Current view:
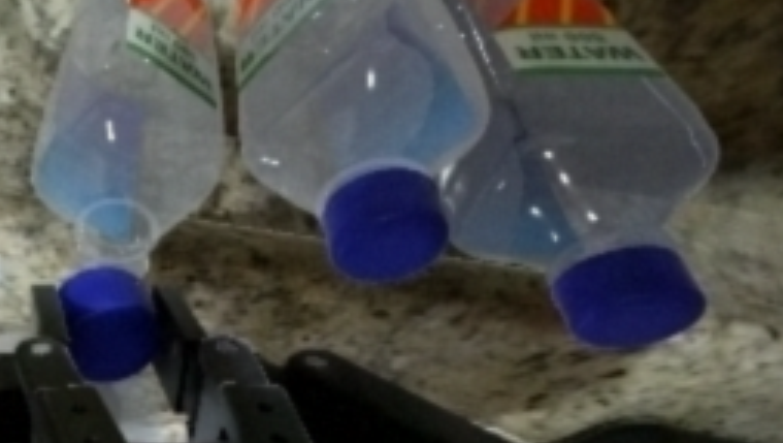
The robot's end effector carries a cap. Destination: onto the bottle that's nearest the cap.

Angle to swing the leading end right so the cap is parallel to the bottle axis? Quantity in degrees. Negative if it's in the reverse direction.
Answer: 11
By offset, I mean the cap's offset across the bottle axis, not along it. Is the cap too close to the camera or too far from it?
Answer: Too close
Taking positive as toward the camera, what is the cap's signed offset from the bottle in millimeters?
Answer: +9.0 mm
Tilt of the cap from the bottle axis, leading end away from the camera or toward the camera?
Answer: Away
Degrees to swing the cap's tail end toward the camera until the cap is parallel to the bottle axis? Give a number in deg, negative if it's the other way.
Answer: -17
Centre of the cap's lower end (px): [100, 309]
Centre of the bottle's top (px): [111, 263]
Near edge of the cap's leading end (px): [102, 266]
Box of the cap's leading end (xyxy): [49, 266, 151, 347]
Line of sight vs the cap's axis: 38°
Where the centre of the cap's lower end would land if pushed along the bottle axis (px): [107, 244]
